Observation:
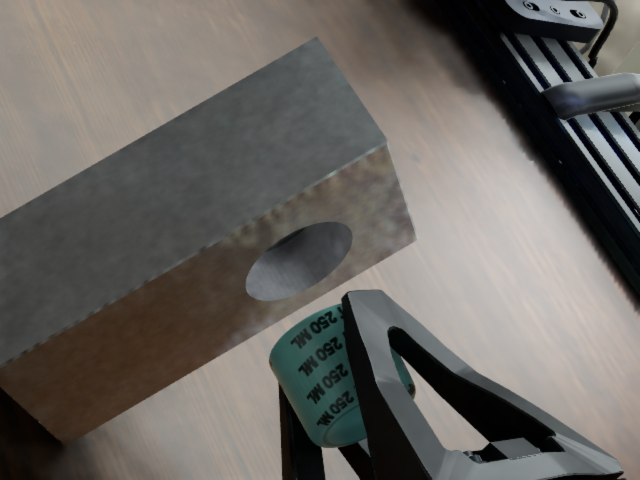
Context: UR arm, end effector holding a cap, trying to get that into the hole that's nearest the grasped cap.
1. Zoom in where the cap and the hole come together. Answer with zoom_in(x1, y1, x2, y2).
zoom_in(150, 170, 460, 480)
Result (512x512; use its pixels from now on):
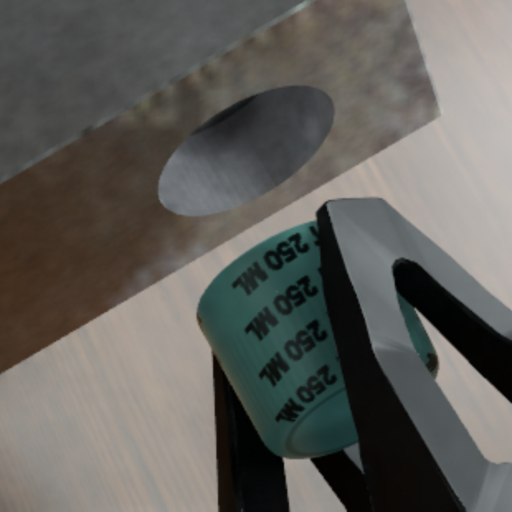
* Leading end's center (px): (282, 270)
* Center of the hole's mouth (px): (247, 152)
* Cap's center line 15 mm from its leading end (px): (322, 344)
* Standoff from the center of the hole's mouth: 22.1 mm
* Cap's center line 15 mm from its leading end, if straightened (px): (325, 341)
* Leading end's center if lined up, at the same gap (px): (308, 251)
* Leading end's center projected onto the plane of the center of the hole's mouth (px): (222, 170)

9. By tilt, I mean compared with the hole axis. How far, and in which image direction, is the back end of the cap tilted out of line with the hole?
2.8° to the left

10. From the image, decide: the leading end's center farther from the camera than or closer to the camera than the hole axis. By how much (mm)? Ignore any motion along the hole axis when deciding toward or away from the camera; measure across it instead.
1.2 mm farther
